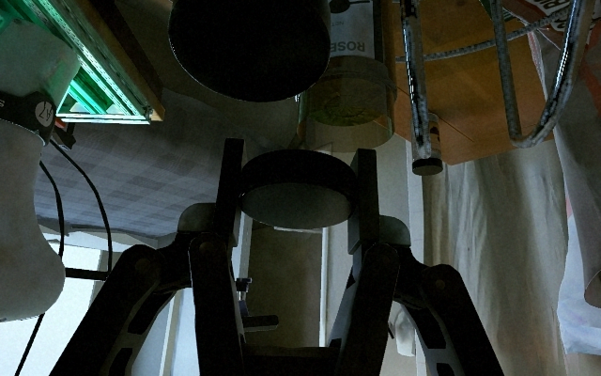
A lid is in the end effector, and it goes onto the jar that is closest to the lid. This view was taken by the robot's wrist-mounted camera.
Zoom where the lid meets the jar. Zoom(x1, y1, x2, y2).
zoom(190, 0, 480, 290)
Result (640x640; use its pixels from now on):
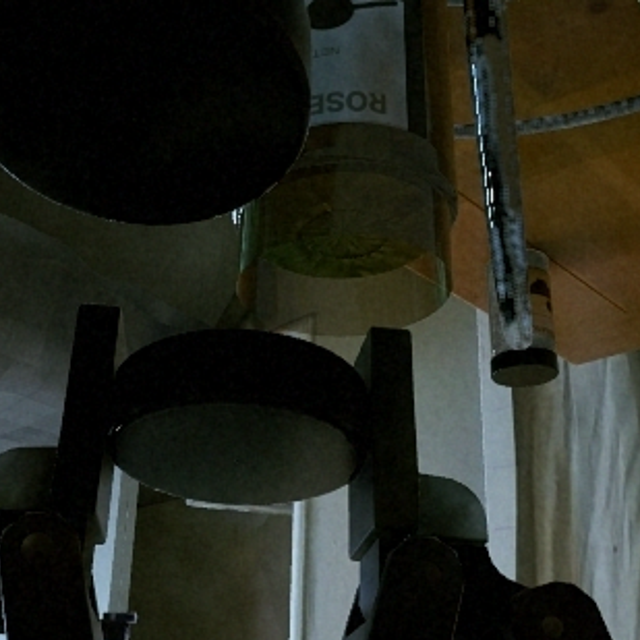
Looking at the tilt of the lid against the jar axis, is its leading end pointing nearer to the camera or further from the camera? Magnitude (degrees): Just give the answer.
Further, 8 degrees
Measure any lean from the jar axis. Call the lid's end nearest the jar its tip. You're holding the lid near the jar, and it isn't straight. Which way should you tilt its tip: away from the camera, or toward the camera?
toward
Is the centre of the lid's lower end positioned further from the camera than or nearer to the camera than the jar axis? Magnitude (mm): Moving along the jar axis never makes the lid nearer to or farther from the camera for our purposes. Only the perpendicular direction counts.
Nearer, 1.0 mm
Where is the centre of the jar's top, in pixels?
(342, 232)
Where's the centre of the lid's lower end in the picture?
(239, 397)
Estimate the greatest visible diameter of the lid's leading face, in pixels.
254 px
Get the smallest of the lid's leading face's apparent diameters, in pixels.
121 px
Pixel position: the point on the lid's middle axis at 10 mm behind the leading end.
(237, 447)
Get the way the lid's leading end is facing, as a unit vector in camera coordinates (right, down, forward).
[0.04, -0.89, 0.46]
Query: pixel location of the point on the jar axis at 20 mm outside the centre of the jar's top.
(342, 326)
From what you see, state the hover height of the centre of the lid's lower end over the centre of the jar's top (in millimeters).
34.6 mm
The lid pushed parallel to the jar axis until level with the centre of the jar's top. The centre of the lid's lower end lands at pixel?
(248, 227)
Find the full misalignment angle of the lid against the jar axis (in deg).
8 degrees
